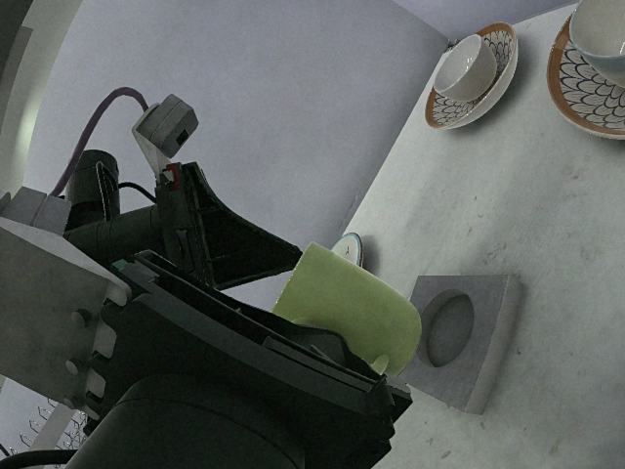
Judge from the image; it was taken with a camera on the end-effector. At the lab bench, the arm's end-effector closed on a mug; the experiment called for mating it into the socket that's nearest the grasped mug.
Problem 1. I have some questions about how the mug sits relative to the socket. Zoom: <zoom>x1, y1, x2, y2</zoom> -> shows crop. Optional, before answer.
<zoom>220, 149, 540, 469</zoom>
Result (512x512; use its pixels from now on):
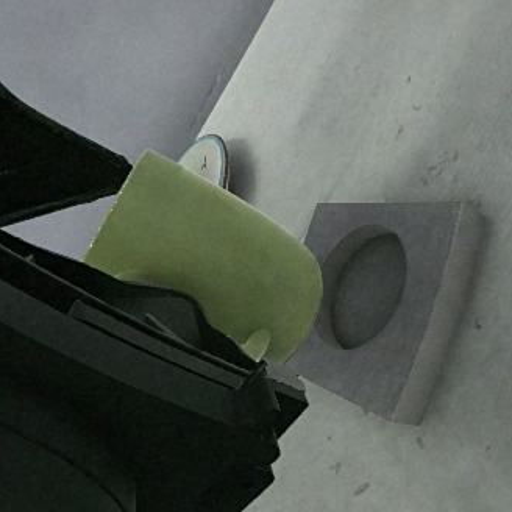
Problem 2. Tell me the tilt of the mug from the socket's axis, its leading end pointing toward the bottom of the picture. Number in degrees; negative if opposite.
5
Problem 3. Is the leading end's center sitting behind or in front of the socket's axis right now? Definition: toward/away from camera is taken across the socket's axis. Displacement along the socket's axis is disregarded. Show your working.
Leading end at [290, 320], socket at [355, 285]
Gap along the axis ≈ 42.1 mm
Pushed straight in, it lands at [348, 339]
Its miss has a component of 13.5 px toward the viewer
Scale that way ≈ 1.2 px/mm
Offset = 13.5 / 1.2 = 11.2 mm
Answer: In front
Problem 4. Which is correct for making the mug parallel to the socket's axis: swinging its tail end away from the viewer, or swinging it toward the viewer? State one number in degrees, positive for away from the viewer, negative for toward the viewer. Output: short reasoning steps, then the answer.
If it were straight, the mug would be seen about 54° from end-on
It's seen about 68° from end-on
Its tail end leans 68 - 54 = 14° away from the viewer, so its leading end points toward the viewer
Answer: -14
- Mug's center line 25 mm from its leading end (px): [247, 299]
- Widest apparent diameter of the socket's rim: 133 px
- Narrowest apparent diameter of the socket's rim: 85 px
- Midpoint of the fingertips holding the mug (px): [151, 308]
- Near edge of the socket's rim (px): [401, 298]
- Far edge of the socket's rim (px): [318, 274]
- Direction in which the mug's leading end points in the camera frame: [0.88, 0.48, -0.05]
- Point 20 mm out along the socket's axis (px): [330, 275]
